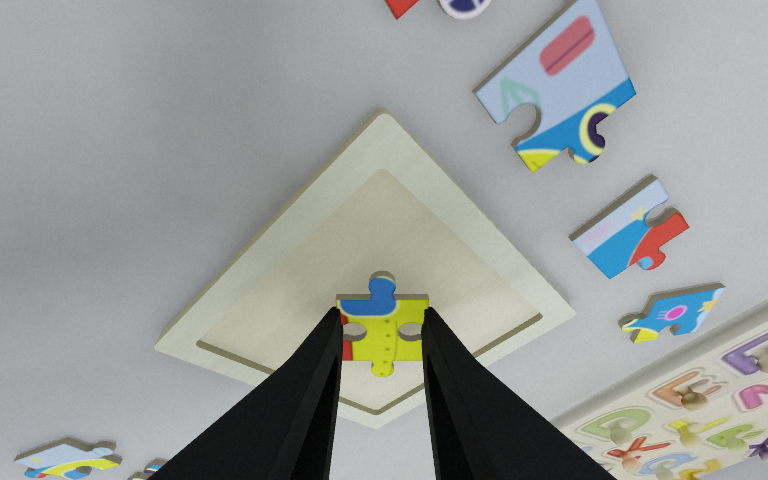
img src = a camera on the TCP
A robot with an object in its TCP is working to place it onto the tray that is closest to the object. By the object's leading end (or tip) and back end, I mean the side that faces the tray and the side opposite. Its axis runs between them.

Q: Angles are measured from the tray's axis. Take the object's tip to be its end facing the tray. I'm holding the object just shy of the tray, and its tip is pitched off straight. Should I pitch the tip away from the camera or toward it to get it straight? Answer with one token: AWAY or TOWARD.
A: TOWARD
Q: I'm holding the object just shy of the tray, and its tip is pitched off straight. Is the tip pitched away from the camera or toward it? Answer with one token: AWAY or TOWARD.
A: AWAY
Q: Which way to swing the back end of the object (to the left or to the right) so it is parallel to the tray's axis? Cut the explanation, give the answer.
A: right
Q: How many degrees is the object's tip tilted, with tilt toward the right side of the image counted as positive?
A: 6°
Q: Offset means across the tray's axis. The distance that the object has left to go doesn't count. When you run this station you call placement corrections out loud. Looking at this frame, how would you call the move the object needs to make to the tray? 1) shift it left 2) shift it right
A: 1
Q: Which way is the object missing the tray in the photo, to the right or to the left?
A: It's missing it to the right.
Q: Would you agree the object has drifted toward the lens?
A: Yes
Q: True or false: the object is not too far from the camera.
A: True
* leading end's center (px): [382, 326]
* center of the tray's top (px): [378, 324]
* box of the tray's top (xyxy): [194, 160, 542, 411]
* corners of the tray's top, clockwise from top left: [194, 338], [381, 160], [542, 311], [376, 411]
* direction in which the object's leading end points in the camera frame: [0.00, -0.53, 0.85]
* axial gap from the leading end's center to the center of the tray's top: 5.0 mm
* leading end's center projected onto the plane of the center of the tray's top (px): [380, 315]
